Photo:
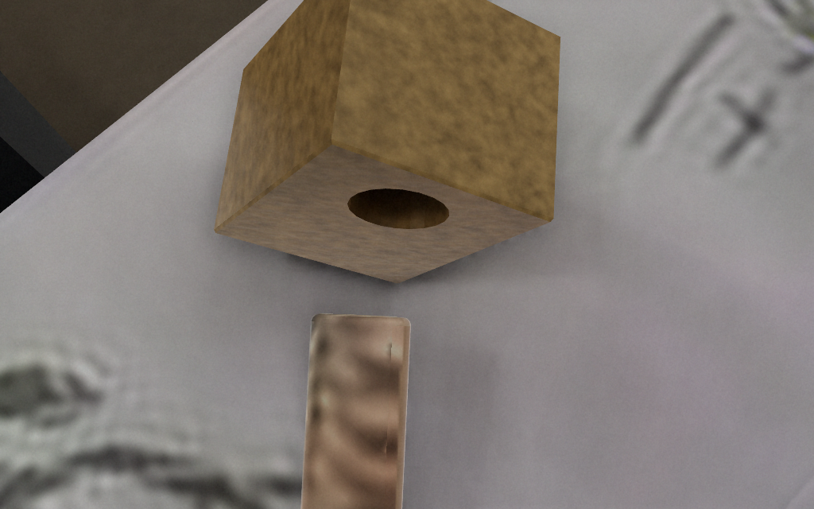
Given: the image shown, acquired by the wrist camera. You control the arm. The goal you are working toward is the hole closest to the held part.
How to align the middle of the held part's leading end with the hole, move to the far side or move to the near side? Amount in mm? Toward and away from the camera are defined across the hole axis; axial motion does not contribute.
2.9 mm to the far side
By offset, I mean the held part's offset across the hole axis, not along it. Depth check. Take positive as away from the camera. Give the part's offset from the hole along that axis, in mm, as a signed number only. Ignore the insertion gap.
-2.9
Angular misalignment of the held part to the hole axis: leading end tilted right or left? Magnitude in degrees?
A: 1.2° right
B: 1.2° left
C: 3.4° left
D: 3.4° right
C
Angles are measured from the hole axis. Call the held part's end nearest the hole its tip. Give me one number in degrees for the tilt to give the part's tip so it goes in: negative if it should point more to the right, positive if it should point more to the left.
-3.4°
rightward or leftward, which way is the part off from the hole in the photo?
leftward
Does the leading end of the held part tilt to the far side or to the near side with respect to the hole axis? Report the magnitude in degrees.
16.1° to the near side
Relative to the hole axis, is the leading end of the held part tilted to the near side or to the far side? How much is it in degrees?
16.1° to the near side
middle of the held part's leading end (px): [361, 315]
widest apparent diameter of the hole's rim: 101 px
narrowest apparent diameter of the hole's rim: 39 px
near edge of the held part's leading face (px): [361, 316]
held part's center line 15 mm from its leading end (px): [355, 425]
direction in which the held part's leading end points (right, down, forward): [0.05, -1.00, 0.06]
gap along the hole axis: 17.5 mm
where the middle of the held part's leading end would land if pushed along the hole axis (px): [374, 199]
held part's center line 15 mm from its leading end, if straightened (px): [348, 425]
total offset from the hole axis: 4.6 mm
